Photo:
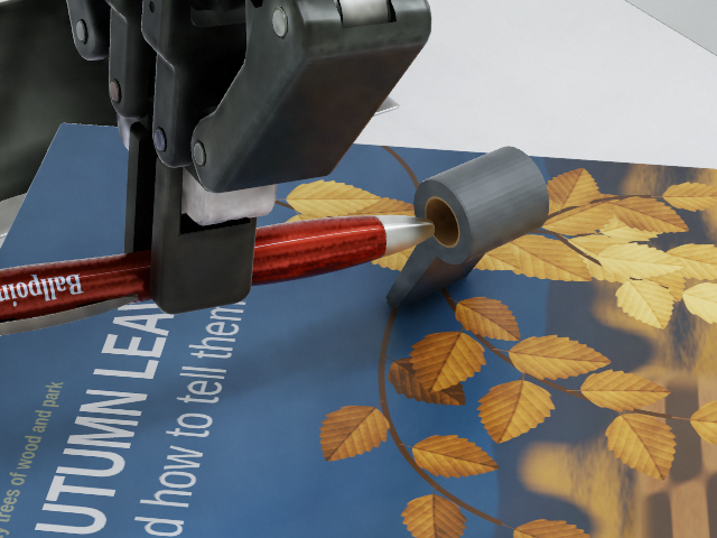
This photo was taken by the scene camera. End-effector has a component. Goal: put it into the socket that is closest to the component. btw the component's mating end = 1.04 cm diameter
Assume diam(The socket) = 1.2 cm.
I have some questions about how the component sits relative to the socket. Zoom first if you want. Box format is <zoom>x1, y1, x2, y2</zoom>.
<zoom>290, 140, 490, 340</zoom>
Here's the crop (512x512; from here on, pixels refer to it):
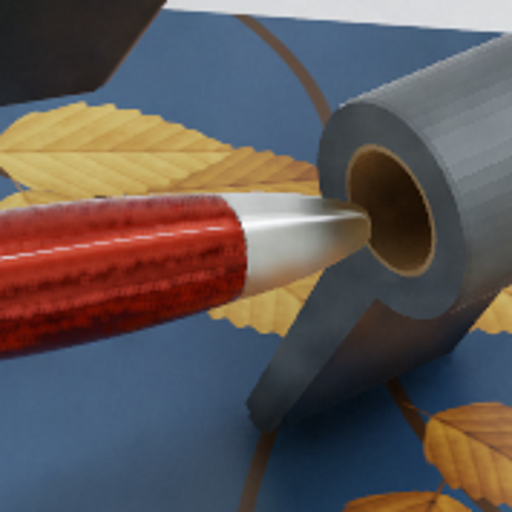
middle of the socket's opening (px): [390, 211]
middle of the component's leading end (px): [362, 224]
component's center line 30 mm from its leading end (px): [77, 273]
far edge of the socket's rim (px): [358, 225]
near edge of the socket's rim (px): [423, 196]
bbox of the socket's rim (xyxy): [349, 150, 431, 271]
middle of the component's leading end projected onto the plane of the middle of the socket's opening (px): [379, 217]
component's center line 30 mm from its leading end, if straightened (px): [103, 338]
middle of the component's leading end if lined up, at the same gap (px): [372, 218]
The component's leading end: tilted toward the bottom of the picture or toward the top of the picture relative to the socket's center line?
down
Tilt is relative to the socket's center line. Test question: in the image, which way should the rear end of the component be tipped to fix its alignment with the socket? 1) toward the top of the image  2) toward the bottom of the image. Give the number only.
2
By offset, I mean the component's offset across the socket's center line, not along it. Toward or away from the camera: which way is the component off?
Away from the camera
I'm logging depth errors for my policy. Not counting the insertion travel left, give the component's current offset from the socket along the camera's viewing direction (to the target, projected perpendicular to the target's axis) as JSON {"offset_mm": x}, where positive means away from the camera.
{"offset_mm": 2.1}
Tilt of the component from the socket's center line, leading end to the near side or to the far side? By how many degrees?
near side, 1°
